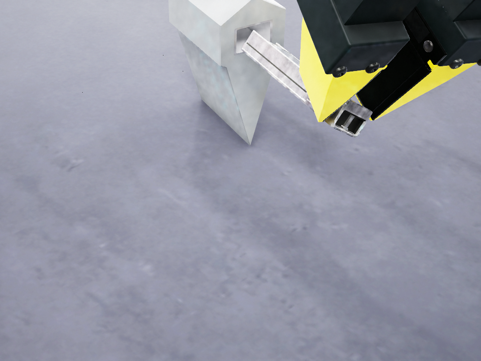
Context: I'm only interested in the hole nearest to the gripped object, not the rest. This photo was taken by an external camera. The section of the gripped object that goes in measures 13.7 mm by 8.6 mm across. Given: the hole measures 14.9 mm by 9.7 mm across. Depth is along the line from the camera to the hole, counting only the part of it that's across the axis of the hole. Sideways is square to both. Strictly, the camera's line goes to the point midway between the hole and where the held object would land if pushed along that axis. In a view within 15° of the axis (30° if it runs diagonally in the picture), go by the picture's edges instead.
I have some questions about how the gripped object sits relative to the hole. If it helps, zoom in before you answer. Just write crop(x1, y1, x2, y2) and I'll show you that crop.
crop(160, 0, 310, 150)
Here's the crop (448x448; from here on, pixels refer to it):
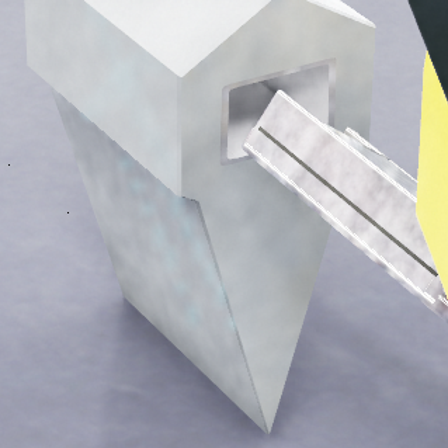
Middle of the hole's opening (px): (278, 111)
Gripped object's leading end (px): (293, 135)
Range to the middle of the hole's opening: 29.4 cm
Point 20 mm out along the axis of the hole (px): (367, 180)
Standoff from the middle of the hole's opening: 8 mm
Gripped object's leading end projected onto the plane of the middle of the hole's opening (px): (259, 108)
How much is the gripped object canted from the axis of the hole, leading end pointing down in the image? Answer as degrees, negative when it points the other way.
-0.8
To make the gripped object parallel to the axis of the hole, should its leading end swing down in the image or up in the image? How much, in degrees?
Down, 0.8°
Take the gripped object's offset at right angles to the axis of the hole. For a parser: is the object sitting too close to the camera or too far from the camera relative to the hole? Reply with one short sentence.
It is too close to the camera.
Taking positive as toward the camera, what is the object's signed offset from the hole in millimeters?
+3 mm
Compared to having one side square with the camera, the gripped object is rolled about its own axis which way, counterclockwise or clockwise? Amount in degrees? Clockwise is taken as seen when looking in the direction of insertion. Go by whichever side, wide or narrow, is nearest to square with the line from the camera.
Counterclockwise, 8.4°
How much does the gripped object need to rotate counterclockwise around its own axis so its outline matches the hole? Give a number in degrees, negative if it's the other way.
+36.7
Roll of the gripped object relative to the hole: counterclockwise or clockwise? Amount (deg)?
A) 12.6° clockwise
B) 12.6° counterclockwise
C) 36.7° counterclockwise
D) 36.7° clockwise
D
